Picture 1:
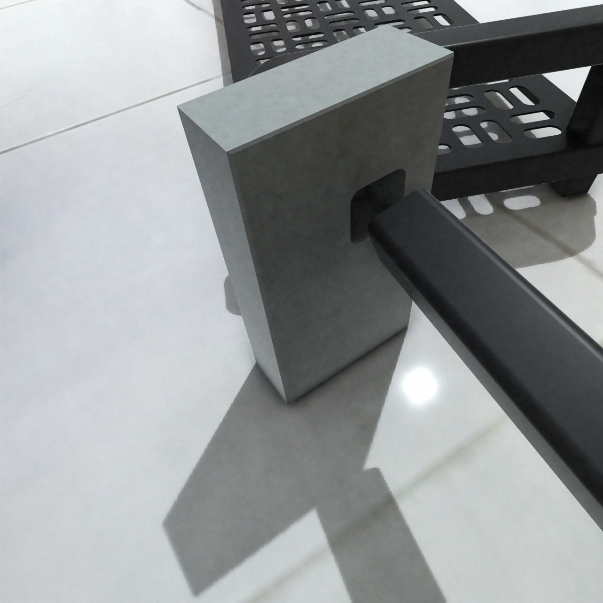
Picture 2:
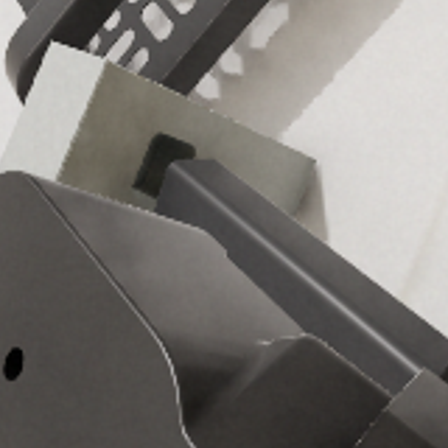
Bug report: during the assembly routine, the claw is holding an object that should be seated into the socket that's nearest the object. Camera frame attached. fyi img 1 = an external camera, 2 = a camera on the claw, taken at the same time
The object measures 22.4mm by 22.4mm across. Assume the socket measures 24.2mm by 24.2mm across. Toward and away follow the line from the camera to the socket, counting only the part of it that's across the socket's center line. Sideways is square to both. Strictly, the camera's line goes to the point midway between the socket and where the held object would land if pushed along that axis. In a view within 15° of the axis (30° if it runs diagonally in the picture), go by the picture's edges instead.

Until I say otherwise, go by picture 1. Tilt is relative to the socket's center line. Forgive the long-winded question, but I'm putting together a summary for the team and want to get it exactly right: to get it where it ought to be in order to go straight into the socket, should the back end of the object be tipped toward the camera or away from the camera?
Away
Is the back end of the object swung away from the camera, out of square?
No
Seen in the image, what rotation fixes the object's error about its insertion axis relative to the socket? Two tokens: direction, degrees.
clockwise 18
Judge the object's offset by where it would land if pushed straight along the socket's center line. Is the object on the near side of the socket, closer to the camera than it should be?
Yes
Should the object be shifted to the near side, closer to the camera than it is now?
No
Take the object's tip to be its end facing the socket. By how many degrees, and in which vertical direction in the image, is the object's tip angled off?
7° up
